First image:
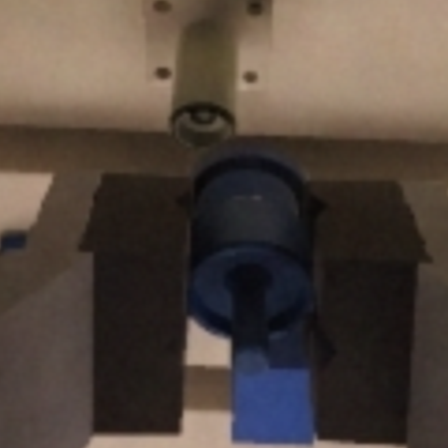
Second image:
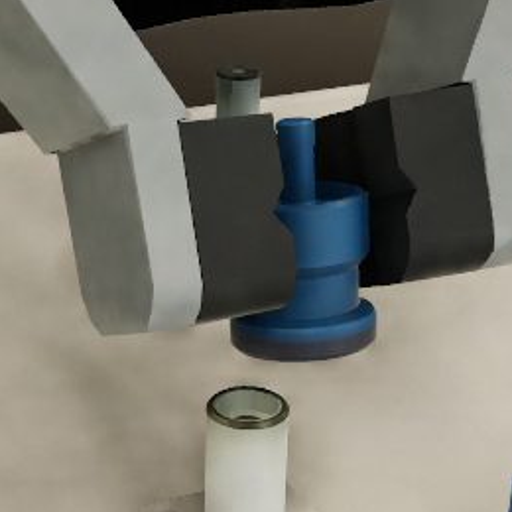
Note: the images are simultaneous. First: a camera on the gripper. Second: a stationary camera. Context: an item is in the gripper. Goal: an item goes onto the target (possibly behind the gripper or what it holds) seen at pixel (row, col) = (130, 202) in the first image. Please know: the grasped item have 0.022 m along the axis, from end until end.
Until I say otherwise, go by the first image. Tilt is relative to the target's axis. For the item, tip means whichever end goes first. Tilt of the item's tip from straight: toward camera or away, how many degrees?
Away, 11°
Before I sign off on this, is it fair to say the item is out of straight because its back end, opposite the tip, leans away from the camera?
No
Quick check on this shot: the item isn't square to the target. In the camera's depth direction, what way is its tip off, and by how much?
Away from the camera, 11°
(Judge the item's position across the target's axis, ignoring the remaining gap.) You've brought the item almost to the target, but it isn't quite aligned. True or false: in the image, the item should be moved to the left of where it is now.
True
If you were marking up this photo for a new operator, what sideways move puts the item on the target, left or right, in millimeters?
Left, 5.4 mm
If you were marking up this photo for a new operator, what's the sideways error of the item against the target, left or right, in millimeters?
Right, 5.4 mm
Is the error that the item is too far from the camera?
Yes
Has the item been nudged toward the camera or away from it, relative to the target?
Away from it
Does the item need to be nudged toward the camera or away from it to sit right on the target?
Toward it
